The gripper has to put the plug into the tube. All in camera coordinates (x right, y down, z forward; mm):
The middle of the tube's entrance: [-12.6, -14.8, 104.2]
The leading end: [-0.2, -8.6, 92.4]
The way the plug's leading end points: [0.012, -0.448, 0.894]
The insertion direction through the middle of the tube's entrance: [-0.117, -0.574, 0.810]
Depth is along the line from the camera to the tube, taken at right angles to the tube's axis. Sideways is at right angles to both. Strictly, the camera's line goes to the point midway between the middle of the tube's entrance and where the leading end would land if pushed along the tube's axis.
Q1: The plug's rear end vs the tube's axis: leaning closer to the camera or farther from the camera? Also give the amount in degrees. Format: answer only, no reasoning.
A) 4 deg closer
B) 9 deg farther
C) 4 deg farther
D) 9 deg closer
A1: D
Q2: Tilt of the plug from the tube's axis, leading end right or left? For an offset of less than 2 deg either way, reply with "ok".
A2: Right
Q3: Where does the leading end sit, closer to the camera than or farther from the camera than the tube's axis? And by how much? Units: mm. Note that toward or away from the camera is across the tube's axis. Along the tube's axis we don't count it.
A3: Closer, 0.9 mm
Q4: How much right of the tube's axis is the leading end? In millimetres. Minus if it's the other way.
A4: 10.8
